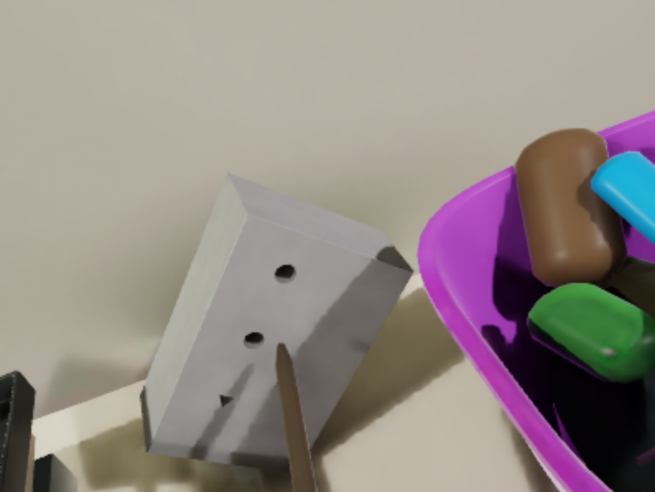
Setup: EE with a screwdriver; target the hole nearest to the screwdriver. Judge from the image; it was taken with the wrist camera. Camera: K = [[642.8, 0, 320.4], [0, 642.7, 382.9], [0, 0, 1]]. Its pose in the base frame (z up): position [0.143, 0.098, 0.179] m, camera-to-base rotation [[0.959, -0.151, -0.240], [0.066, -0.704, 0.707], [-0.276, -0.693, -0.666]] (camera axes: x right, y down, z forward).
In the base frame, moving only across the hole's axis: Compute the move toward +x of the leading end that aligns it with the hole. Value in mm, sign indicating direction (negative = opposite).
-6.6

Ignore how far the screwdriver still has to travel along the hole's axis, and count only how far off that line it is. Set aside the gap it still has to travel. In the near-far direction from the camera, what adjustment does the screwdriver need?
Move it farther from the camera.

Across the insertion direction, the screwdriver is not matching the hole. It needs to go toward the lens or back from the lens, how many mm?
Back from the lens, 2.7 mm.

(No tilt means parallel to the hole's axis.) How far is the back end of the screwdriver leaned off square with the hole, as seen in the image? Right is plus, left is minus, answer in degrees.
-8°

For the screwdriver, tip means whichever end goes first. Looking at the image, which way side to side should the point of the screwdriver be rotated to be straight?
Left

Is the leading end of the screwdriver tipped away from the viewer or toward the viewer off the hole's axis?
Toward

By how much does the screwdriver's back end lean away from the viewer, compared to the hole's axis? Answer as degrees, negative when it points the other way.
4

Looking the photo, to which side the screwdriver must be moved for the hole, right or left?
Left

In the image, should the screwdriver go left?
Yes

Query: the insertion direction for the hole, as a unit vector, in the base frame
[-0.36, 0.93, 0.00]

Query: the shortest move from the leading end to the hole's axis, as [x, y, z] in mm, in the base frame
[-6.6, -2.5, -2.4]

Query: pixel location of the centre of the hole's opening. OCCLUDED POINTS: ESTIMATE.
(253, 340)

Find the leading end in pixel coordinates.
(281, 345)

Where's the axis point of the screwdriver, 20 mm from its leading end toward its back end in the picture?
(289, 395)

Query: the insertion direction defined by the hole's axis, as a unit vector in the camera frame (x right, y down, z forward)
[-0.28, -0.60, 0.75]

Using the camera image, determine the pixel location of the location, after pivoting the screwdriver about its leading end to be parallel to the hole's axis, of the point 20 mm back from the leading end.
(298, 387)

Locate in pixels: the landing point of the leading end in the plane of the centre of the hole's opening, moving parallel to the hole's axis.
(272, 325)
